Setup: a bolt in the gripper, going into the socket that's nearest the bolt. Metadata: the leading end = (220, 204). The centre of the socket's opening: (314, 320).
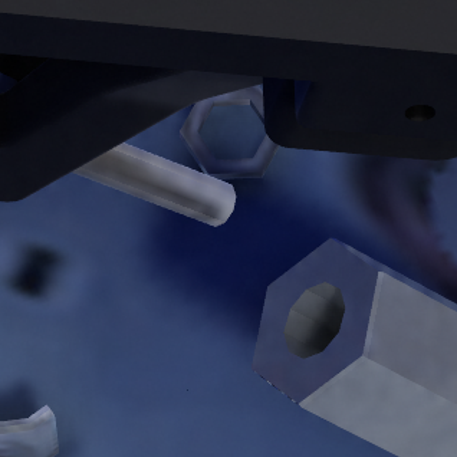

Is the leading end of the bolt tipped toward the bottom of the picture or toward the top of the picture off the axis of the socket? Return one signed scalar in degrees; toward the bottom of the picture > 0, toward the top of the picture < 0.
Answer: -6
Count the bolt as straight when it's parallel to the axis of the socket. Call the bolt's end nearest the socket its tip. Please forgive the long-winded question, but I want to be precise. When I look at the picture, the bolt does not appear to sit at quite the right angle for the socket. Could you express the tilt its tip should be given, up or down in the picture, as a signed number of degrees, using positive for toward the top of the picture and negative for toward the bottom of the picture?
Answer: -6°
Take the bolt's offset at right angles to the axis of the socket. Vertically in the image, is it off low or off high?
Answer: High
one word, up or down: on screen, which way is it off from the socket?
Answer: up
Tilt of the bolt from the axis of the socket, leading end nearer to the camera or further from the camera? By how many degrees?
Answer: nearer, 1 deg
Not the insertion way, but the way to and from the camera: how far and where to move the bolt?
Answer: 6.9 mm closer to the camera
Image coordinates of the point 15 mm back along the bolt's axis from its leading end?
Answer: (109, 161)
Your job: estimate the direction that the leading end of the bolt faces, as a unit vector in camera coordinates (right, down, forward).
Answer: [0.71, 0.26, 0.65]
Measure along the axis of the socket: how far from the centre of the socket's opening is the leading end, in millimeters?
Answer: 12.6 mm
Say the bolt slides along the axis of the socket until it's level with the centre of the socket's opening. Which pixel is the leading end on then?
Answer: (303, 248)
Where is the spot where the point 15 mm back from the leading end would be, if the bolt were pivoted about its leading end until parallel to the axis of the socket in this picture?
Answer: (117, 149)
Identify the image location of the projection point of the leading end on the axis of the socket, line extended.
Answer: (230, 276)
